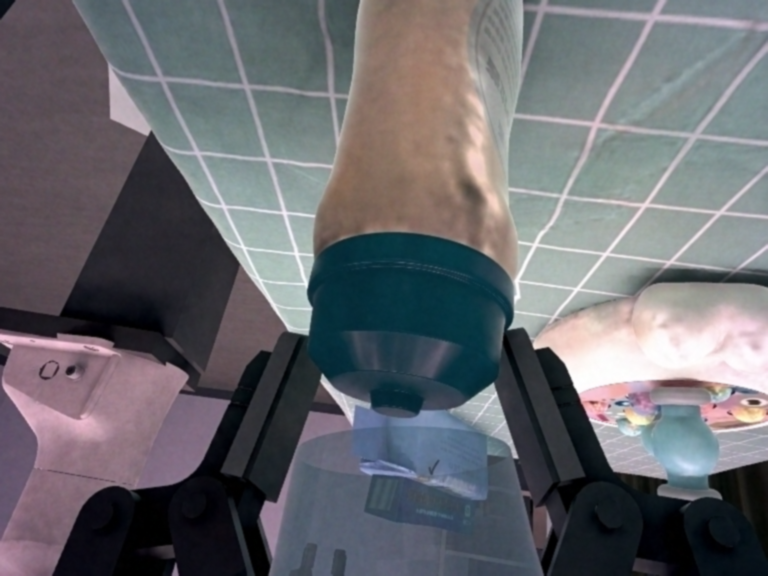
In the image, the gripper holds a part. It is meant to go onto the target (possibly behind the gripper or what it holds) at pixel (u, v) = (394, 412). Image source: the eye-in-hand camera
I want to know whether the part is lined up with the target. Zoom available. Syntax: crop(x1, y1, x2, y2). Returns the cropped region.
crop(250, 216, 610, 576)
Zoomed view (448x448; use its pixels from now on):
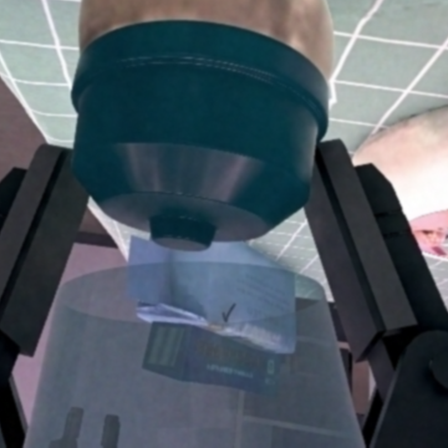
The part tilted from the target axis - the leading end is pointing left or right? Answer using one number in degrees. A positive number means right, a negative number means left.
-9
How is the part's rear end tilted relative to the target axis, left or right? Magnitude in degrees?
9 deg right
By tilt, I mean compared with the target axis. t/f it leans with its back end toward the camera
true
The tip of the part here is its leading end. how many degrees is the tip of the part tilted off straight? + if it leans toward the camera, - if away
-5°
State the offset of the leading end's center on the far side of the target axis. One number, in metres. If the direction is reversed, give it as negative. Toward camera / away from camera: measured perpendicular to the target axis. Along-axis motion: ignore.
0.0094
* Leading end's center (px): (189, 298)
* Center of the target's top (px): (179, 244)
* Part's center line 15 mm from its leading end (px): (191, 391)
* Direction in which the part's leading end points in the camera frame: [0.00, -0.85, 0.52]
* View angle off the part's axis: 78 deg
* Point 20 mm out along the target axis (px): (161, 371)
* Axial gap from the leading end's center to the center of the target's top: 0.0072 m
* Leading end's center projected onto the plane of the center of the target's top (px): (194, 258)
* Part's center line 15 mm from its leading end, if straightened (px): (178, 390)
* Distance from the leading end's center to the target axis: 0.0099 m
